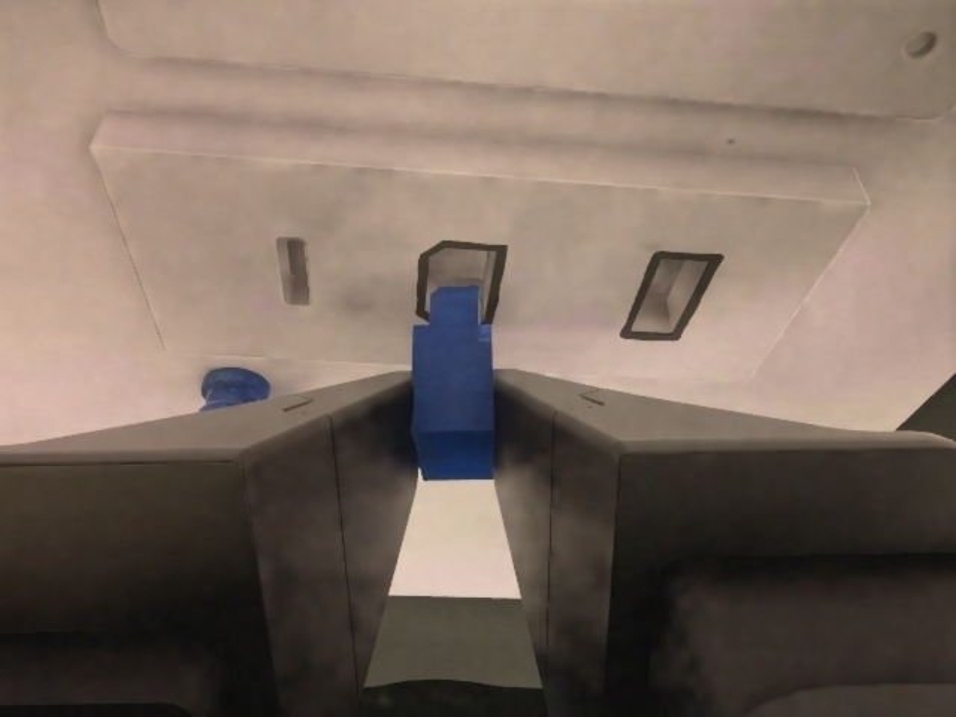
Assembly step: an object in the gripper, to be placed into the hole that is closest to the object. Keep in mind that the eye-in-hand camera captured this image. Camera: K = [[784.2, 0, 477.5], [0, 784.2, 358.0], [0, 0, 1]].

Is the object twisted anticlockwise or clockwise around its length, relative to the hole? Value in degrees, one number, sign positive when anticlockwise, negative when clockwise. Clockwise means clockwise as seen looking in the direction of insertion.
+8
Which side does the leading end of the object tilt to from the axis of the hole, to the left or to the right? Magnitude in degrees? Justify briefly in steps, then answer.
Leading end at (456, 313)
20 mm back along its center line: (455, 420)
If it were straight, that would be at (455, 413)
The difference has a component of 0.1 px to the left
At about 6.34 px/mm, that's 0.1 / 6.34 = 0.0 mm
Its tail end leans asin(0.0 / 20) = 0° that way
So: 0°
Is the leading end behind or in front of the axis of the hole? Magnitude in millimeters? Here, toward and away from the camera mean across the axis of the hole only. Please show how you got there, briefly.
Leading end at (456, 313), hole at (458, 288)
Gap along the axis ≈ 4.1 mm
Pushed straight in, it lands at (456, 294)
Its miss has a component of 6.4 px away from the viewer
Scale that way ≈ 3.74 px/mm
Offset = 6.4 / 3.74 = 1.7 mm
So: 1.7 mm behind
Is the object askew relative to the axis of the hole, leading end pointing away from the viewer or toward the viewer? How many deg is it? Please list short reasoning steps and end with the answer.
Leading end at (456, 313)
20 mm back along its center line: (455, 420)
If it were straight, that would be at (455, 413)
The difference has a component of 7.9 px away from the viewer
At about 3.29 px/mm, that's 7.9 / 3.29 = 2.4 mm
Its tail end leans asin(2.4 / 20) = 7° that way, so its leading end points toward the viewer
So: 7° toward
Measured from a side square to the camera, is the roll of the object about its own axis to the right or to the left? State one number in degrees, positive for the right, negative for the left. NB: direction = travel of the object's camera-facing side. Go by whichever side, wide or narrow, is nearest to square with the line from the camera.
-3
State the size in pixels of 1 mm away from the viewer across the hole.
3.8
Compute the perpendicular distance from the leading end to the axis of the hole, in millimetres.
1.7
